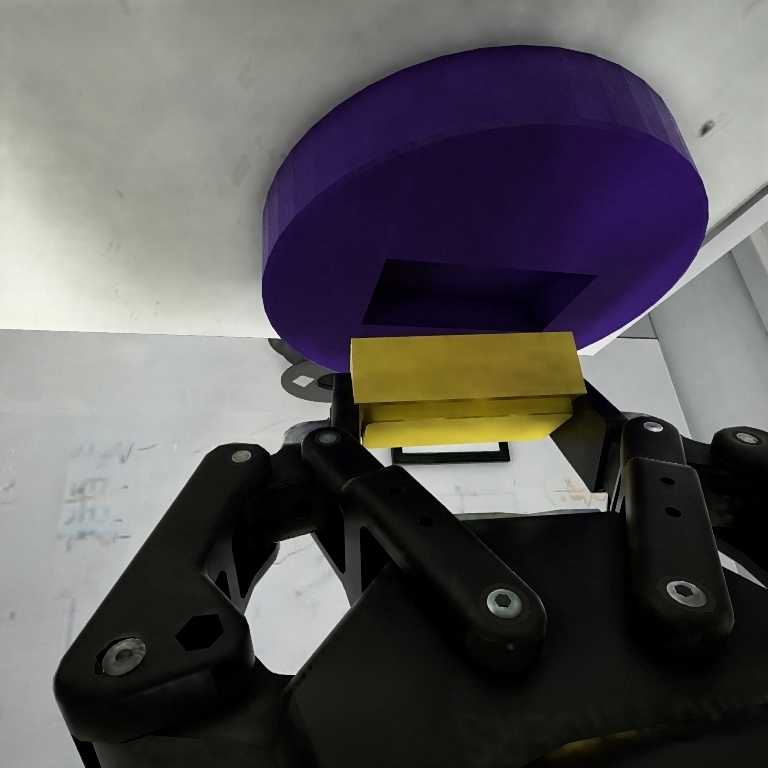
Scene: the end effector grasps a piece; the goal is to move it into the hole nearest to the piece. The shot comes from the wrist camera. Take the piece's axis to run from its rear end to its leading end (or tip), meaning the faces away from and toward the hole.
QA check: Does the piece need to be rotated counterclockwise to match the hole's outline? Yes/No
No
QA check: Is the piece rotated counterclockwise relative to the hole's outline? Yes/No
Yes
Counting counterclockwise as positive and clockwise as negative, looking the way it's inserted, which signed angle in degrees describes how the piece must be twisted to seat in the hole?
-9.6°
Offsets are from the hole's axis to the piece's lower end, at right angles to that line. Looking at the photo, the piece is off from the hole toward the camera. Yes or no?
No
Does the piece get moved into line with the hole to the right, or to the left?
right
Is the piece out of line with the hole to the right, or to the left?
left
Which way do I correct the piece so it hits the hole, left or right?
right
